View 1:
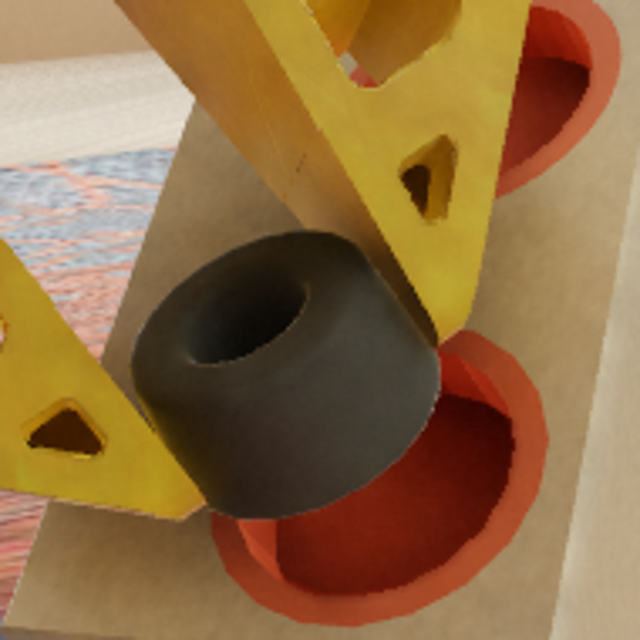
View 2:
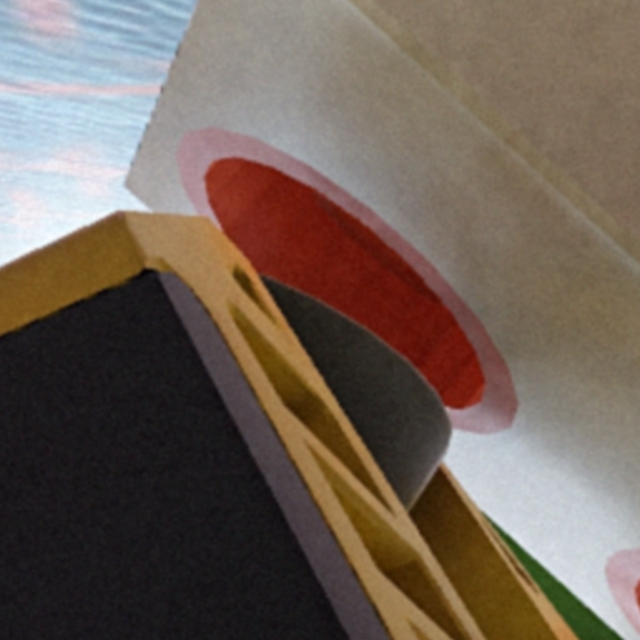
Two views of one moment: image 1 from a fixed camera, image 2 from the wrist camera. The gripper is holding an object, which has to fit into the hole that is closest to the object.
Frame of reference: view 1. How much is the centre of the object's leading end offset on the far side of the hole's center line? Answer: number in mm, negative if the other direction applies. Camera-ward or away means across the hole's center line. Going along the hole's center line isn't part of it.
2.4
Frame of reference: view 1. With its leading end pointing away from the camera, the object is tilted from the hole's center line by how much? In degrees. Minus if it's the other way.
-11
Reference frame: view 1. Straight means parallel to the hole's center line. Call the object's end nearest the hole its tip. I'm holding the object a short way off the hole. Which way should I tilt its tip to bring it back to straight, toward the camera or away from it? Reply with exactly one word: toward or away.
away
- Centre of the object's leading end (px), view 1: (309, 422)
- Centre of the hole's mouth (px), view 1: (367, 466)
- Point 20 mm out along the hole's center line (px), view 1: (269, 343)
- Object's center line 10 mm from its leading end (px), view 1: (260, 343)
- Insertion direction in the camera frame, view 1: [0.58, 0.57, 0.58]
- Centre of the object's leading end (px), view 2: (297, 351)
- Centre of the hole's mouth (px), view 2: (339, 287)
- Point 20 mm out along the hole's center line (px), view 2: (165, 485)
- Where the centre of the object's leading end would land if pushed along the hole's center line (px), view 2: (355, 285)
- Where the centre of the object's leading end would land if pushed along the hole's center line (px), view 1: (341, 460)
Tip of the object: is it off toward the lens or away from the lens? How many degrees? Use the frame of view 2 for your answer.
Away from the lens, 3°
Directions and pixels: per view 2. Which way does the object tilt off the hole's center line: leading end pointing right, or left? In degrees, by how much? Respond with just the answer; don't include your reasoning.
Left, 12°
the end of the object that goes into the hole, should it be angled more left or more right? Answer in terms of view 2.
right
